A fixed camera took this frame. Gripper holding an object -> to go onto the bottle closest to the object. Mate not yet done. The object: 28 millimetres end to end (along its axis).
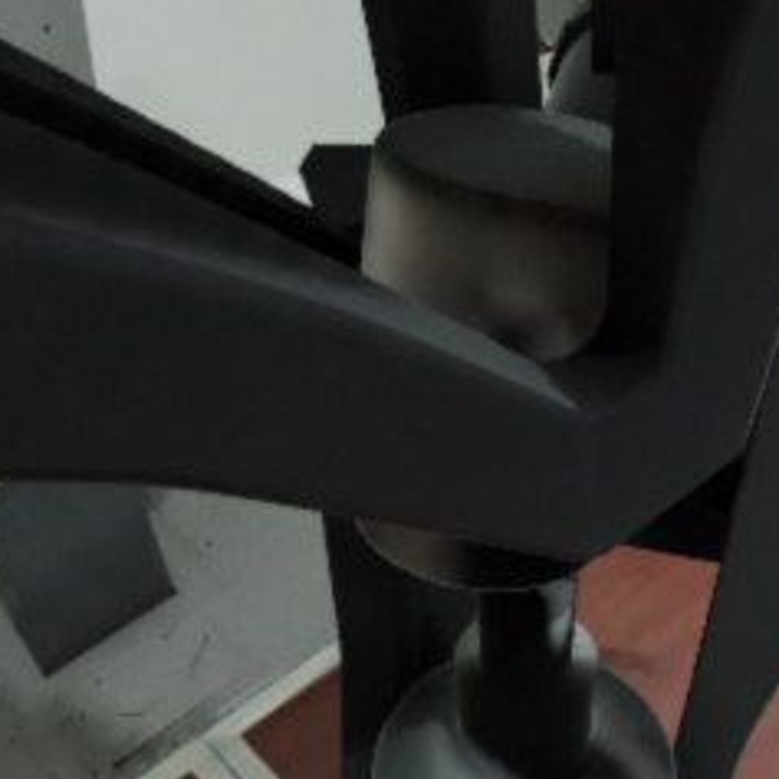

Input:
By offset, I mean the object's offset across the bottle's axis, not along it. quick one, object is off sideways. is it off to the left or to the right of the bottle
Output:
to the left
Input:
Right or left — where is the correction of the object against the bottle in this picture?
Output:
Right
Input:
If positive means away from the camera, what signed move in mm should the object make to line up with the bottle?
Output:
+3.2 mm
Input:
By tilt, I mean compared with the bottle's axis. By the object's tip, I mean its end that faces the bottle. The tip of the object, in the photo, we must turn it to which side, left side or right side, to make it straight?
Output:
right
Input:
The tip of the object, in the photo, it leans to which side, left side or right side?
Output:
left
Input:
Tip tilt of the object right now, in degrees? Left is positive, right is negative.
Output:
+8.6°
